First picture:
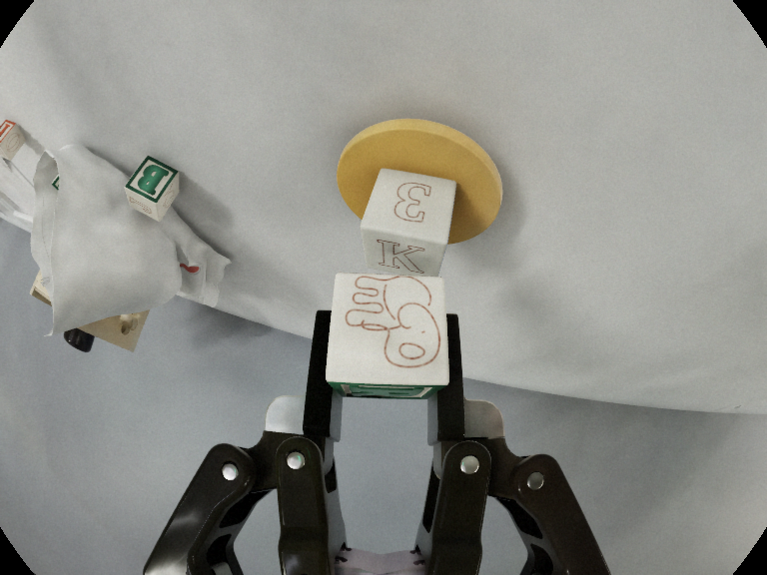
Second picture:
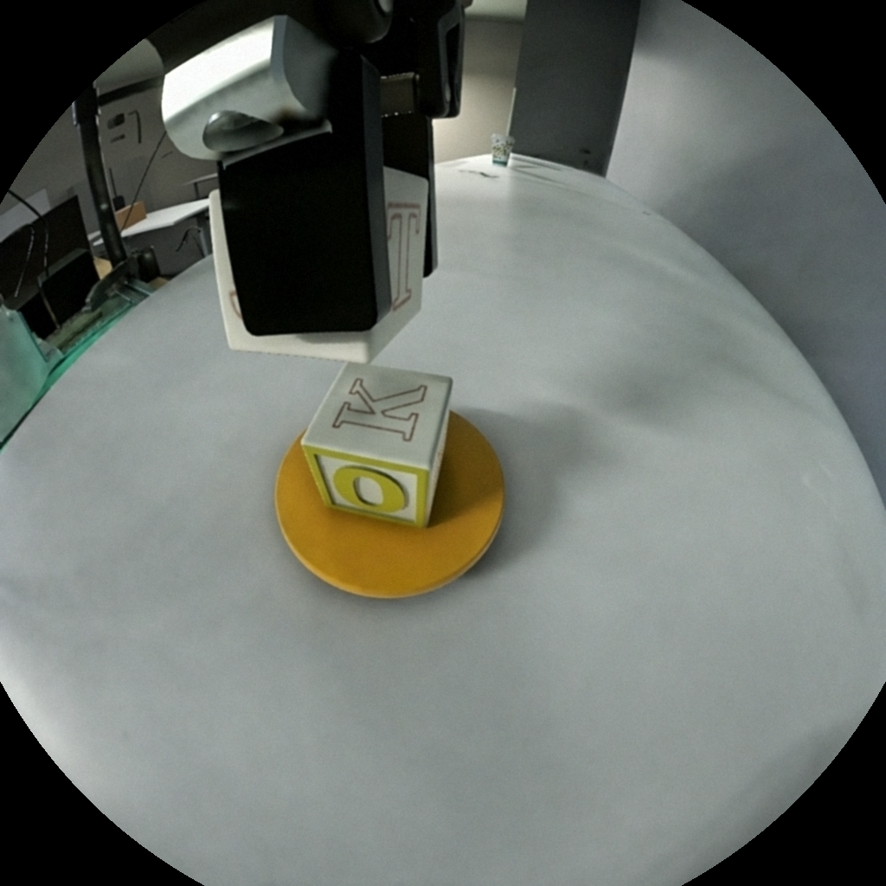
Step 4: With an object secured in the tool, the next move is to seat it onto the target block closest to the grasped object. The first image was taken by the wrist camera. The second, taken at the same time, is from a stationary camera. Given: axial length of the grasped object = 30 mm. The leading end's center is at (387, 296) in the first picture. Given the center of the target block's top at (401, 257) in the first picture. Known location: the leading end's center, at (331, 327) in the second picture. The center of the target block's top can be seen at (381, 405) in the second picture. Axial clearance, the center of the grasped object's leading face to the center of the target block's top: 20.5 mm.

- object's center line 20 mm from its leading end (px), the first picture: (386, 358)
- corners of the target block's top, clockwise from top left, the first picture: (358, 226), (448, 243), (436, 283), (365, 268)
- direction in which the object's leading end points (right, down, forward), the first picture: [0.03, -0.89, 0.46]
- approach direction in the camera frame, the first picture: [0.24, -0.88, 0.40]
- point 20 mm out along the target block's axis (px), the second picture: (377, 334)
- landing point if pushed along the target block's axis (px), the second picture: (342, 399)
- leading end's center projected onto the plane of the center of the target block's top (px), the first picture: (401, 242)
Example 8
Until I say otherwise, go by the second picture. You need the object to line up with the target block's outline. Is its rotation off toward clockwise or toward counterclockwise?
It's off toward clockwise.
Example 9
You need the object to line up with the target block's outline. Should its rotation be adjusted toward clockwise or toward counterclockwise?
It should be adjusted toward counterclockwise.
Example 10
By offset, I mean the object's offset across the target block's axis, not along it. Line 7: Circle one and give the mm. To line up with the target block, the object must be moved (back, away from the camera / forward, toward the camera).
Forward, toward the camera, 4 mm
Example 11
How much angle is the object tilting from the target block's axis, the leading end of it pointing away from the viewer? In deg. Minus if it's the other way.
-12
